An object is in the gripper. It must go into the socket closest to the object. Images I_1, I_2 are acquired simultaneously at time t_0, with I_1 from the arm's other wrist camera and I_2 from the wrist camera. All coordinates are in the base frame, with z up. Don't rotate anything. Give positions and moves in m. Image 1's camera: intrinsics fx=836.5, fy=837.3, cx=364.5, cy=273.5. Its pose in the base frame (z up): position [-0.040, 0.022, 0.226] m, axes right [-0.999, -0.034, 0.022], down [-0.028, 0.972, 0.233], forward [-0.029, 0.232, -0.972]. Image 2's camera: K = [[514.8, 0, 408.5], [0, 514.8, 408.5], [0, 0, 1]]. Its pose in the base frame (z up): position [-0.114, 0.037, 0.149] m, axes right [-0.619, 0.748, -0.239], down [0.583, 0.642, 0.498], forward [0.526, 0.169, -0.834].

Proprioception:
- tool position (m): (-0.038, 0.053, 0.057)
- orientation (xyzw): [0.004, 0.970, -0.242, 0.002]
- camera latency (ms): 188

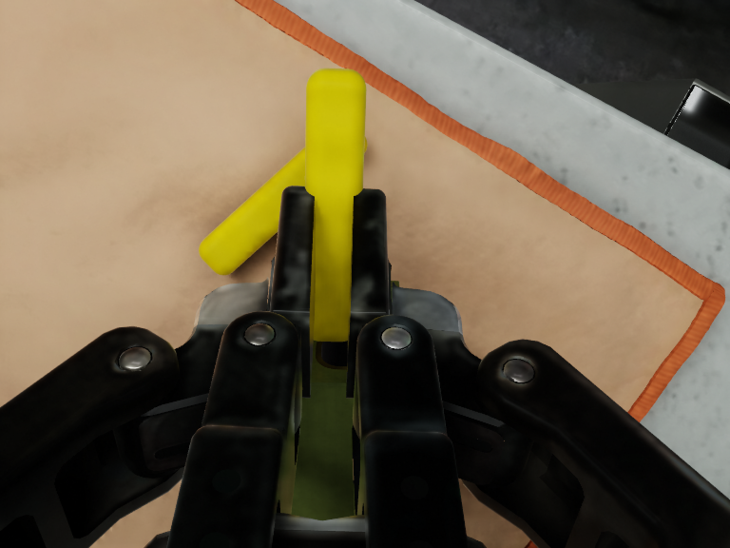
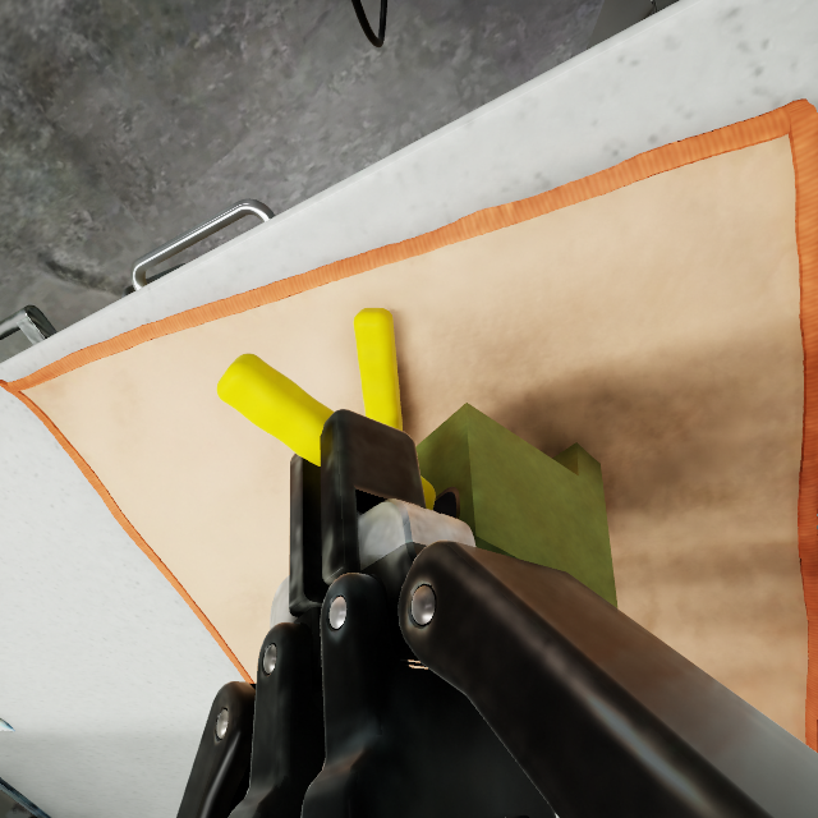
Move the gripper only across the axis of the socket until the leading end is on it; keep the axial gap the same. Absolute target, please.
(-0.042, 0.054, 0.061)

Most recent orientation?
[0.004, 0.970, -0.242, 0.002]

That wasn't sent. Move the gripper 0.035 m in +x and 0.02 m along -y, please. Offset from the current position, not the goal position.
(0.035, -0.020, 0.000)
